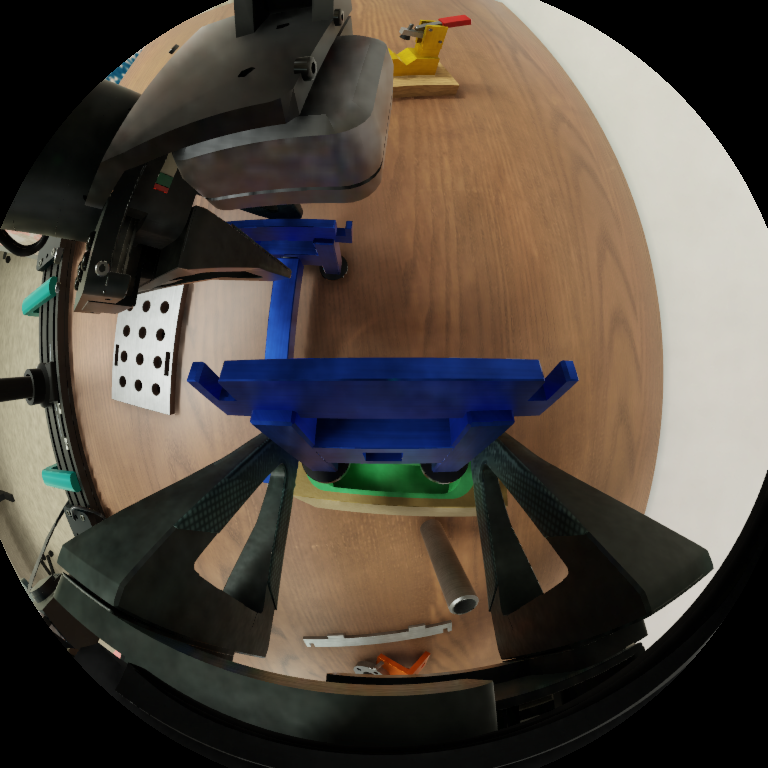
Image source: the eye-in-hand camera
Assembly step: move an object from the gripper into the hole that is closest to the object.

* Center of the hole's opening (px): (390, 468)
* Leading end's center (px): (384, 460)
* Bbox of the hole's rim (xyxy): [319, 443, 461, 493]
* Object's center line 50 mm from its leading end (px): (382, 423)
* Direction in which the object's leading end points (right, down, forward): [0.02, 0.46, 0.89]

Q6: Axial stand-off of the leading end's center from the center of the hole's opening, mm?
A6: Hard to tell when looking along the axis: roughly 21 to 37 mm. A look from the side would help.
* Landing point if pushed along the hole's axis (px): (386, 474)
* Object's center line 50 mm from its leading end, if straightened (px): (380, 412)

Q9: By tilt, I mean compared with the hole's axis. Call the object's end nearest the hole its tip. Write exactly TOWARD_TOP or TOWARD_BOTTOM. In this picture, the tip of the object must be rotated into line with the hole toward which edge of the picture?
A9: TOWARD_BOTTOM

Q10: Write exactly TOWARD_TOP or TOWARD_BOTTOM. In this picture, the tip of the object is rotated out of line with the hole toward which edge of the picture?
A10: TOWARD_TOP

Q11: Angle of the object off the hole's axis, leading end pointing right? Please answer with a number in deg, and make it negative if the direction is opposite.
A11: -1

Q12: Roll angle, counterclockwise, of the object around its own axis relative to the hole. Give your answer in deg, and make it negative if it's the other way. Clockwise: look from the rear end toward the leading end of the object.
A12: +4

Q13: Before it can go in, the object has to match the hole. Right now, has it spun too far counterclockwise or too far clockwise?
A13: counterclockwise

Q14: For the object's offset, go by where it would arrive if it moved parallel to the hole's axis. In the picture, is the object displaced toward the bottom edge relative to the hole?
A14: Yes

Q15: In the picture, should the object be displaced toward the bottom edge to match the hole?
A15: No
